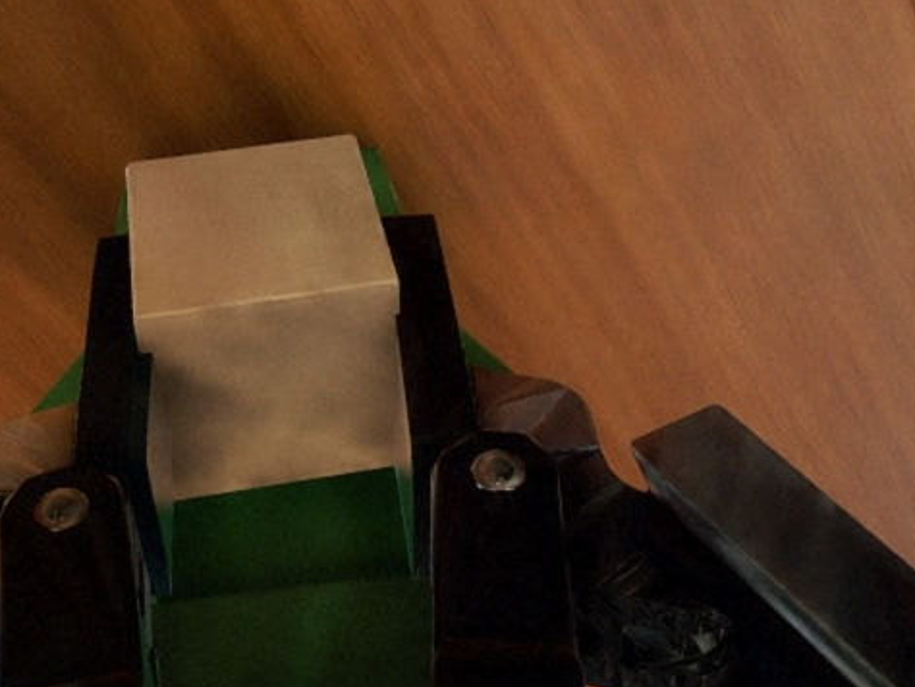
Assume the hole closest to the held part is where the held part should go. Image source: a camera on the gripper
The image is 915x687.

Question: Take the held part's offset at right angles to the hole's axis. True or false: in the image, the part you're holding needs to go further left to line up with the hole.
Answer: True
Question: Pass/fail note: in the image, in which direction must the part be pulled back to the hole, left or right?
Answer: Left
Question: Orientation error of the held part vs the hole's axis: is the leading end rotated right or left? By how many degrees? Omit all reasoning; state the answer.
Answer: Left, 1°
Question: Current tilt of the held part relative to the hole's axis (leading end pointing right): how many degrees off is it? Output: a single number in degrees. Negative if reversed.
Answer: -1
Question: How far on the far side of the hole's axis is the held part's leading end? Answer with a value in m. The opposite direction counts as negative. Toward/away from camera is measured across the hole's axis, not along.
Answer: 0.0038
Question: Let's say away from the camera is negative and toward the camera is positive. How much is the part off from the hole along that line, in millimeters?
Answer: -3.8 mm
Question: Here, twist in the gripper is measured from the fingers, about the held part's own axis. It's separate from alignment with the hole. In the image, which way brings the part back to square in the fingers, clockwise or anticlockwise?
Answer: clockwise
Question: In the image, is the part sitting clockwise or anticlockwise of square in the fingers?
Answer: anticlockwise
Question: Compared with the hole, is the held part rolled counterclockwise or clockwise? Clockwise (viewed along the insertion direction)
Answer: Counterclockwise
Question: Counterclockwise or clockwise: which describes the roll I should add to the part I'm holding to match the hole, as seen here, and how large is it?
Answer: Clockwise, 4°.
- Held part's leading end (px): (271, 397)
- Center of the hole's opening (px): (273, 477)
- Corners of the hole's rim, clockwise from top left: (148, 394), (385, 369), (419, 573), (141, 605)
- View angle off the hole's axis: 41°
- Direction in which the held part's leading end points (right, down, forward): [0.04, 0.83, 0.56]
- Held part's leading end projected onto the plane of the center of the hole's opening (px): (278, 454)
